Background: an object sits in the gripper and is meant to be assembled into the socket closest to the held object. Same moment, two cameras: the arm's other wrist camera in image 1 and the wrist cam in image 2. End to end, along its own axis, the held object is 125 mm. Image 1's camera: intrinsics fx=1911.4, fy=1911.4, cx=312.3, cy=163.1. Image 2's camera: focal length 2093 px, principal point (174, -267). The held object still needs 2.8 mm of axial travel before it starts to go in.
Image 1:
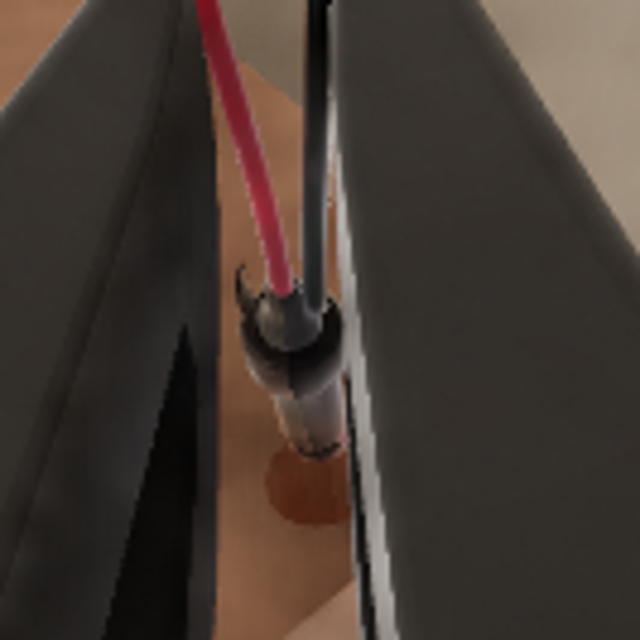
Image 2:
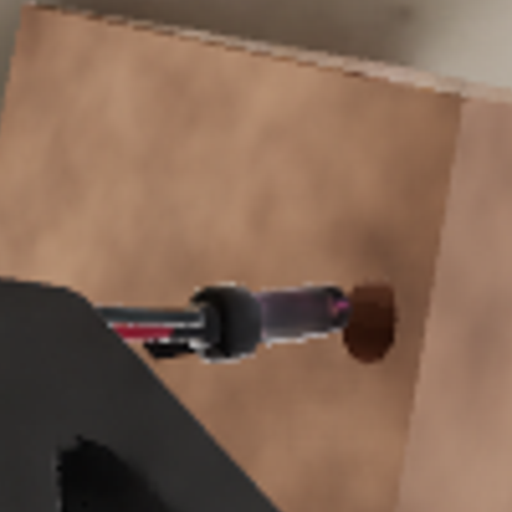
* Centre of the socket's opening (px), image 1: (325, 477)
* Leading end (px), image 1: (319, 438)
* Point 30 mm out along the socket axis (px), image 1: (264, 133)
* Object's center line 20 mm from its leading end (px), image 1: (283, 272)
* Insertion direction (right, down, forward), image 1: [0.10, 0.67, 0.74]
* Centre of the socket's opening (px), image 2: (370, 318)
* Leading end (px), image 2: (339, 307)
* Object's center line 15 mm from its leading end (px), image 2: (205, 322)
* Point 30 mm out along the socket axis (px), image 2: (61, 293)
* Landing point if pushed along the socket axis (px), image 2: (365, 309)
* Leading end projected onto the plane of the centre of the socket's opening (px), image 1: (324, 465)
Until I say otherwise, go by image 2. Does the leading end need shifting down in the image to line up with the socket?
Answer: Yes
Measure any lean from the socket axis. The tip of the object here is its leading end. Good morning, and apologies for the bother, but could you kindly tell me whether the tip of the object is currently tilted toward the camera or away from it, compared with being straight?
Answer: Away
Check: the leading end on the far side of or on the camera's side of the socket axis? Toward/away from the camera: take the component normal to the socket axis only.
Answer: Far side
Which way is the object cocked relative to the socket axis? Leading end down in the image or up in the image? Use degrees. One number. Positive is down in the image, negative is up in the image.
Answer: -7
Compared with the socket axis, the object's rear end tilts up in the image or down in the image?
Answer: Down
